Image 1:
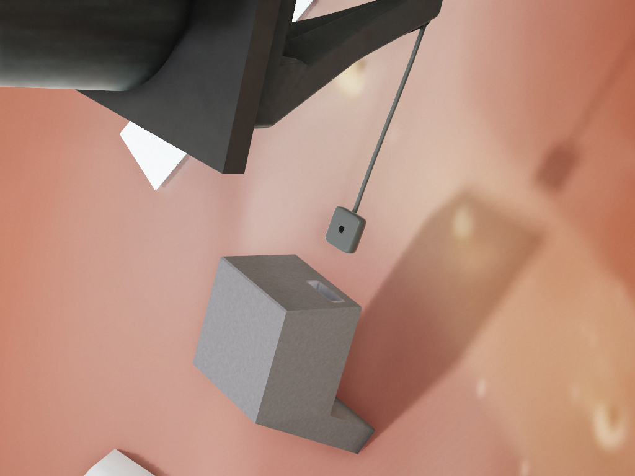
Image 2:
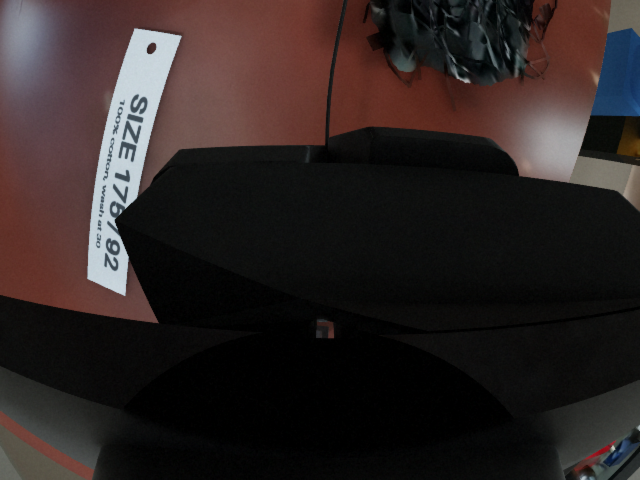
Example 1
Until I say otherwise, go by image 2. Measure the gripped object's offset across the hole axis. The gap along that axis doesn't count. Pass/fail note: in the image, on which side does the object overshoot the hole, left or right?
Right

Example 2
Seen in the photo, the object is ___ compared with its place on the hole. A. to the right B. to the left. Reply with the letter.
A

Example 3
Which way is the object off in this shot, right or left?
It's off to the right.

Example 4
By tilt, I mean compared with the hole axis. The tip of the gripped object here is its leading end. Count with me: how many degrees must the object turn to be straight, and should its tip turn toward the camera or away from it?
8 degrees, away from the camera.

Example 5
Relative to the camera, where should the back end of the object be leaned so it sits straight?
Toward the camera

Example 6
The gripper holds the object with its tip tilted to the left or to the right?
The tip is tilted to the right.

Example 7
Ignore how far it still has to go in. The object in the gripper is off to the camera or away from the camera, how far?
To the camera, 2.5 mm.
